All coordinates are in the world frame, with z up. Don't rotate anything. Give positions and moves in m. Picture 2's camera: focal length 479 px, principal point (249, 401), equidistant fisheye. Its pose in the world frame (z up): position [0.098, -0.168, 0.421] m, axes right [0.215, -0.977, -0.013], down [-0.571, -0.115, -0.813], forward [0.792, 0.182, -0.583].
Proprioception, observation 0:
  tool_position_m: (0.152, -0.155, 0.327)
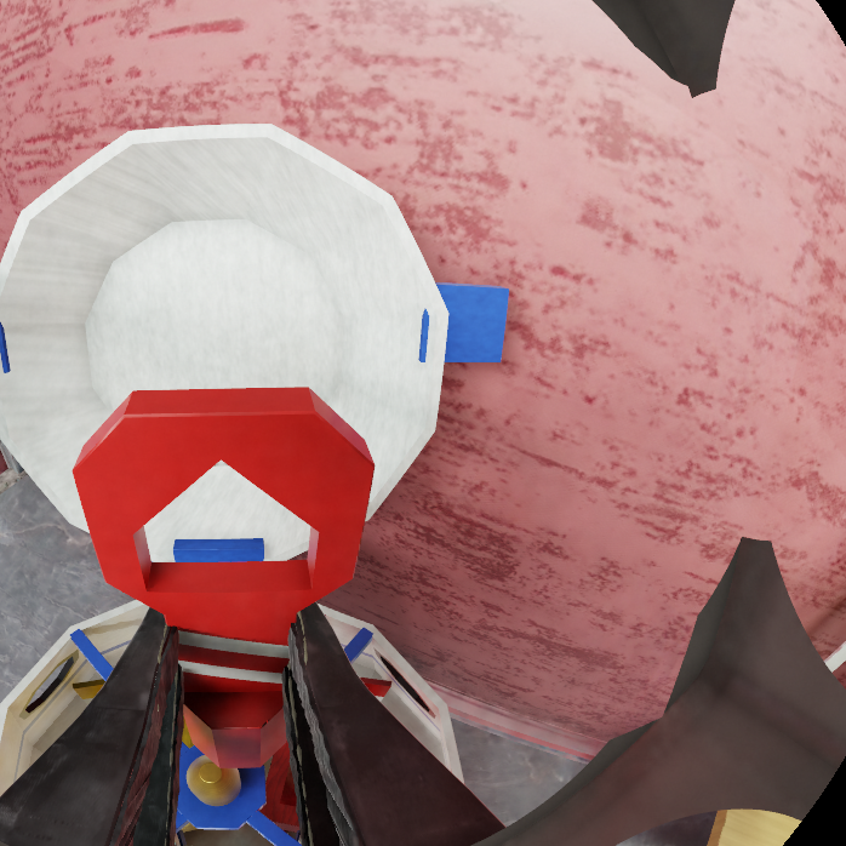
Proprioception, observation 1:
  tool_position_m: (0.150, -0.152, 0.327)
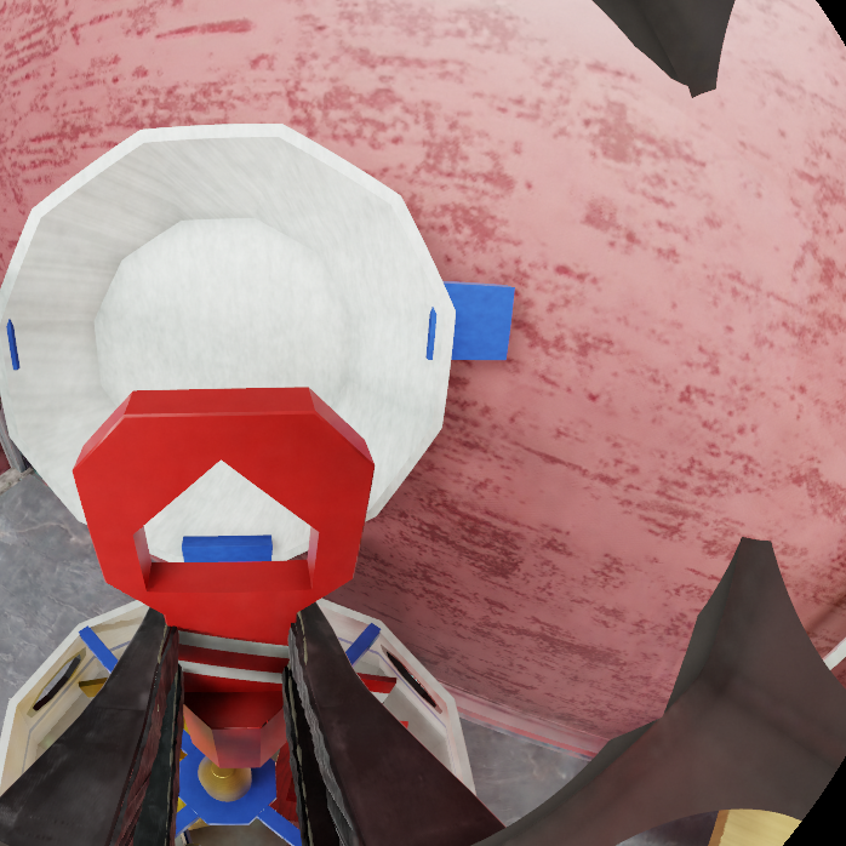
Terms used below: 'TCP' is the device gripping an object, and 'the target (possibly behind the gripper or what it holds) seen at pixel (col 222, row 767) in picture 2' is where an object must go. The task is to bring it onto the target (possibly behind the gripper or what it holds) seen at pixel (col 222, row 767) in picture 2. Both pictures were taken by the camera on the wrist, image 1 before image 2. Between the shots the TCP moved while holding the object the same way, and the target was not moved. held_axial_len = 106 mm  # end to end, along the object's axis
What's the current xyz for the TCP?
(0.150, -0.152, 0.327)
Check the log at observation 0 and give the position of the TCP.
(0.152, -0.155, 0.327)
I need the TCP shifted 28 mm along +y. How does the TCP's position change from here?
(0.000, 0.028, 0.000)
